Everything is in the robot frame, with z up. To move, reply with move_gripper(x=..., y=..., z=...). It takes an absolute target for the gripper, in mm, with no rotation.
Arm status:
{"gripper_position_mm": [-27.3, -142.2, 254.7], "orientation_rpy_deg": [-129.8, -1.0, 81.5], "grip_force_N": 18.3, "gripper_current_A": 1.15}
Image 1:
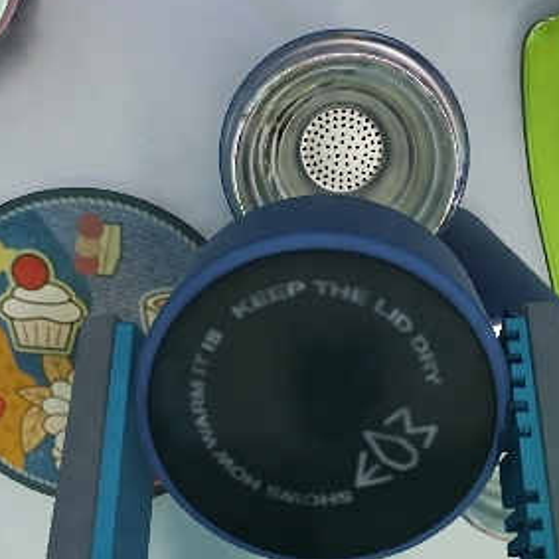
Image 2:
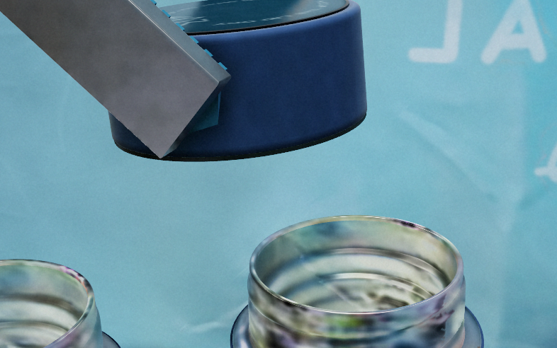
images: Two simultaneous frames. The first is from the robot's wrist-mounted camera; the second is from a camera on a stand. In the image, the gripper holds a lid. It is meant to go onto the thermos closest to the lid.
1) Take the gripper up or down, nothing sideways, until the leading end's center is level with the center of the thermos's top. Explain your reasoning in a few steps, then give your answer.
Now at [-27.3, -142.2, 254.7]
Move by [0.0, 0.0, -30.5]
x: -27.3 + 0.0 = -27.3
y: -142.2 + 0.0 = -142.2
z: 254.7 - 30.5 = 224.2
Answer: move_gripper(x=-27.3, y=-142.2, z=224.2)
